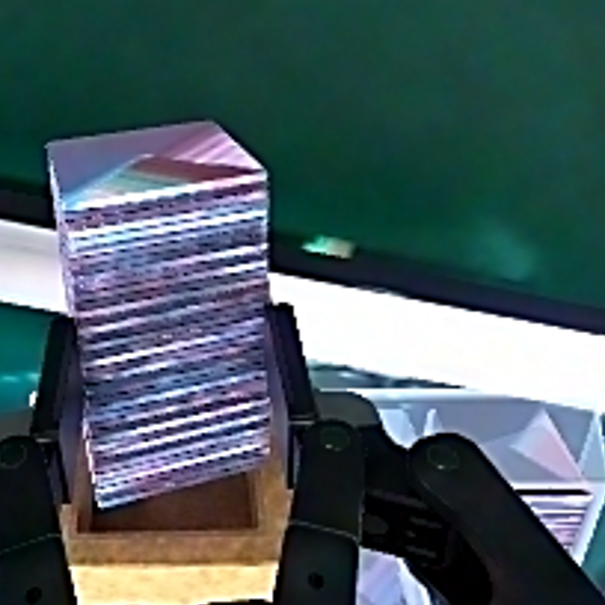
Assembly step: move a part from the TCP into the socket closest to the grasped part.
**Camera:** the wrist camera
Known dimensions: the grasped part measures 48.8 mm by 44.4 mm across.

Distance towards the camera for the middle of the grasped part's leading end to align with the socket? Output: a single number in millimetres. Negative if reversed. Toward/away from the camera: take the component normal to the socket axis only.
5
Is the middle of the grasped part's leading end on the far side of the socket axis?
Yes
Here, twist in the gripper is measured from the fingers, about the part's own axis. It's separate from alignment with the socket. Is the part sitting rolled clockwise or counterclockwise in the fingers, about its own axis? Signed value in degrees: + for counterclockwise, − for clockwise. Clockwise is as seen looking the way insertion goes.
14
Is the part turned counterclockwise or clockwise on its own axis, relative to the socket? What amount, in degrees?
Counterclockwise, 15 deg
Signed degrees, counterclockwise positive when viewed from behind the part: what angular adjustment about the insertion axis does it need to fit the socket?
-15
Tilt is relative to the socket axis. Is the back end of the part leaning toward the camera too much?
No
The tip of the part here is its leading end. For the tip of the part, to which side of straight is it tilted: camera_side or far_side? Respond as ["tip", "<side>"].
["tip", "camera_side"]
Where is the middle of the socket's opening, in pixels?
(168, 459)
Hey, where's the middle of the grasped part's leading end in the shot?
(167, 429)
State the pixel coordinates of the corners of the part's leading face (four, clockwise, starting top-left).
(77, 399), (221, 367), (271, 464), (99, 509)
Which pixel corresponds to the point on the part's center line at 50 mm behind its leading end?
(157, 284)
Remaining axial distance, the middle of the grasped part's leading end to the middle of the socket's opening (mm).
7 mm
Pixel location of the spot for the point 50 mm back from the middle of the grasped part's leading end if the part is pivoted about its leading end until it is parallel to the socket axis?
(160, 297)
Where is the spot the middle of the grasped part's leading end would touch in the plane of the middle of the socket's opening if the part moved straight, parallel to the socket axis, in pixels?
(168, 446)
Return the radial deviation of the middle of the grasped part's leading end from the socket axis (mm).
5 mm
